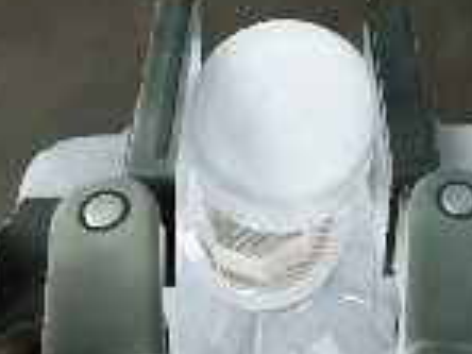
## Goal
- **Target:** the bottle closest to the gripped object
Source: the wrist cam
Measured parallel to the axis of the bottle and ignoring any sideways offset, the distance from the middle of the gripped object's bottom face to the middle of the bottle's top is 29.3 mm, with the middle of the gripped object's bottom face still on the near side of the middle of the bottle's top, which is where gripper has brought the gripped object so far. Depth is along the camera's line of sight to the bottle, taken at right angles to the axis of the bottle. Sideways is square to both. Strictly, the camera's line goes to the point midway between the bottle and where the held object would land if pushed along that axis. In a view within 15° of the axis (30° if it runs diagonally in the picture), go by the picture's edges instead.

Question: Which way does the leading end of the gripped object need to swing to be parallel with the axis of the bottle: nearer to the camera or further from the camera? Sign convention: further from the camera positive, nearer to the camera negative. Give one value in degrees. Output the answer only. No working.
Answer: -3
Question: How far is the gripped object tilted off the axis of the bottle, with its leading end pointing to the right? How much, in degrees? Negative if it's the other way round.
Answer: -7
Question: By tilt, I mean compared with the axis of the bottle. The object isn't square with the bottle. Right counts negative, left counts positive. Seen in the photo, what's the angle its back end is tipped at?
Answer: -7°
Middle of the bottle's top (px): x=257, y=197
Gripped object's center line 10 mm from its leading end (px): x=285, y=111
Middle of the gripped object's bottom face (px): x=283, y=135
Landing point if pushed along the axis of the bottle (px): x=299, y=197
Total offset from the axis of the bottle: 7.5 mm
